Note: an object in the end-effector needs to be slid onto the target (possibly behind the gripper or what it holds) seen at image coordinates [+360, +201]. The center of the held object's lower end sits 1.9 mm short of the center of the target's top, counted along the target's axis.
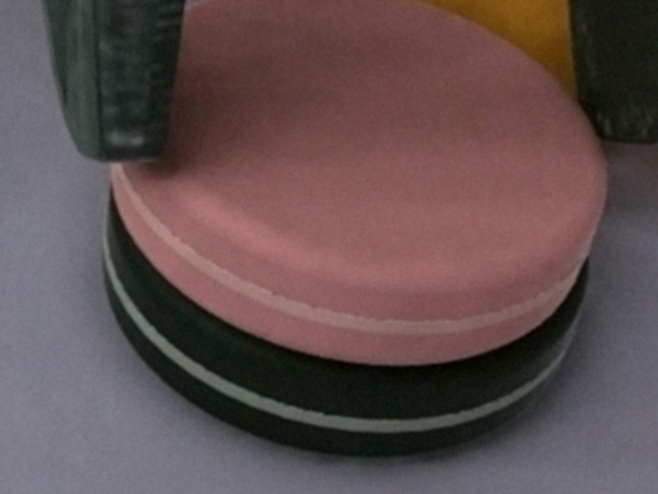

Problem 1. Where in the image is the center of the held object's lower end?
(350, 203)

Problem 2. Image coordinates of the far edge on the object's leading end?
(381, 78)

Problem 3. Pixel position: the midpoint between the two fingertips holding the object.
(435, 137)

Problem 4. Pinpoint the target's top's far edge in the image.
(391, 70)

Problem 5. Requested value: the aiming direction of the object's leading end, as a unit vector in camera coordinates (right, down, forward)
[-0.25, 0.76, 0.60]

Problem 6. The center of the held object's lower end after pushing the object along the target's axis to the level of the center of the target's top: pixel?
(347, 218)

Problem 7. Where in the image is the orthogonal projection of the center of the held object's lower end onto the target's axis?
(364, 186)

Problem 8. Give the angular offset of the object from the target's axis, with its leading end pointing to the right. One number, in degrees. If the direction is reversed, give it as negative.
-0.9

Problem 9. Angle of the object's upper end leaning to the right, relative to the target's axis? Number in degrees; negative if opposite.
0.9

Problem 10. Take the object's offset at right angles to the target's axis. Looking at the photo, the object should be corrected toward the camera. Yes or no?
No

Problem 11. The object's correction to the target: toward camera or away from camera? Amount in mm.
Away from camera, 3.0 mm.
